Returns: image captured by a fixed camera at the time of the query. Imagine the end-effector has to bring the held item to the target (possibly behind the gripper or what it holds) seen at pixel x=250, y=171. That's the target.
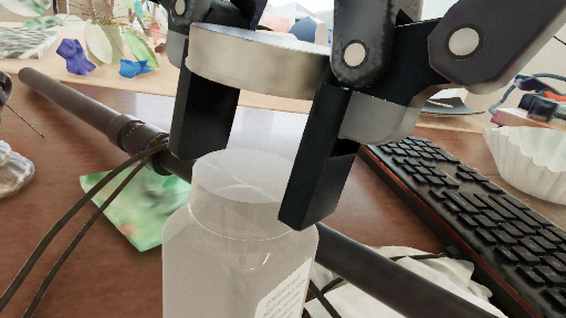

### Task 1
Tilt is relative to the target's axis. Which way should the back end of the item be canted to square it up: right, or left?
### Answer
It should be canted left.
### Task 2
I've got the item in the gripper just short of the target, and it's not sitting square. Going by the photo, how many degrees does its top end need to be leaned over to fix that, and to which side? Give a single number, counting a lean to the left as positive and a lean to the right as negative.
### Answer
2°
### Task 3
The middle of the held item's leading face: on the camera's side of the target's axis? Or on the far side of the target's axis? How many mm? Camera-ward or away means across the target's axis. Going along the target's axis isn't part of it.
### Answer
camera's side, 1.2 mm
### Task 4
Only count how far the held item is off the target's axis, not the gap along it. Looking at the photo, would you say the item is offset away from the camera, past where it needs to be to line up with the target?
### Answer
No
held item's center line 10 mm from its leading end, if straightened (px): (274, 41)
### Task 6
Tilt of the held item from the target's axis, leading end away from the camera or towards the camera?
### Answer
towards
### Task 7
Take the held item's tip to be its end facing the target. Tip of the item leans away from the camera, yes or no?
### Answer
No
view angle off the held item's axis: 80 degrees
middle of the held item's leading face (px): (269, 78)
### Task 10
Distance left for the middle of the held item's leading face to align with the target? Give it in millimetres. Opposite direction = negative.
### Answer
1.7
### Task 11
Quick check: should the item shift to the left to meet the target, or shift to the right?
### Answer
It should shift to the left.
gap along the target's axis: 30.8 mm
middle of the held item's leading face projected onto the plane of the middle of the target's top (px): (255, 174)
